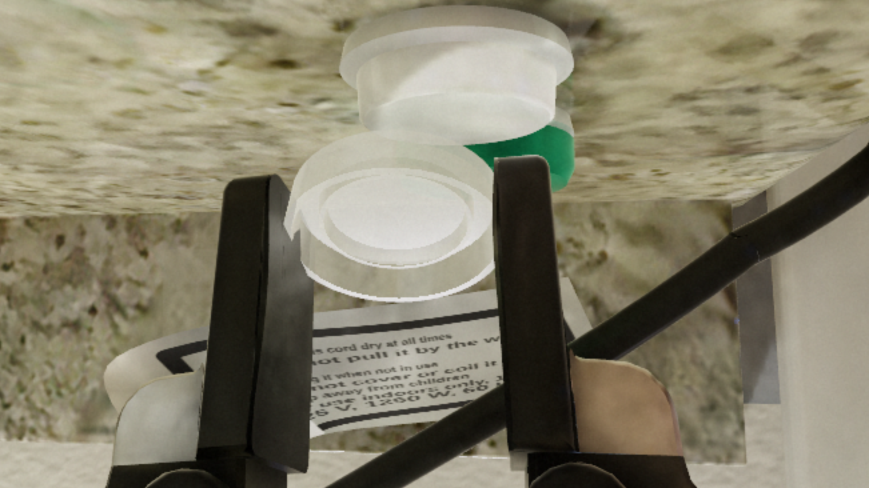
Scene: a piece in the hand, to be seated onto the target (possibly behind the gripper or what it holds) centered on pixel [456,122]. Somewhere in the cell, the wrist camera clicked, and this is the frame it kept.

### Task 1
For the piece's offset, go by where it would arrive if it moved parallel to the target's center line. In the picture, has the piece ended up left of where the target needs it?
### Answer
Yes

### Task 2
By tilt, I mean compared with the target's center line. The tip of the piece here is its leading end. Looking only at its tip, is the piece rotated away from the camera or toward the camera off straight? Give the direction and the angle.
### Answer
Away from the camera, 27.7°

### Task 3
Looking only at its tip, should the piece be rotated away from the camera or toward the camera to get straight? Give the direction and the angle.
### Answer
Toward the camera, 27.7°

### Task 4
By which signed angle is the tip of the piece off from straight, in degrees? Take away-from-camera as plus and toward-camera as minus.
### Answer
+27.7°

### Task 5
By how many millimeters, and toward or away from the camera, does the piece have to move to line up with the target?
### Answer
8 mm toward the camera.
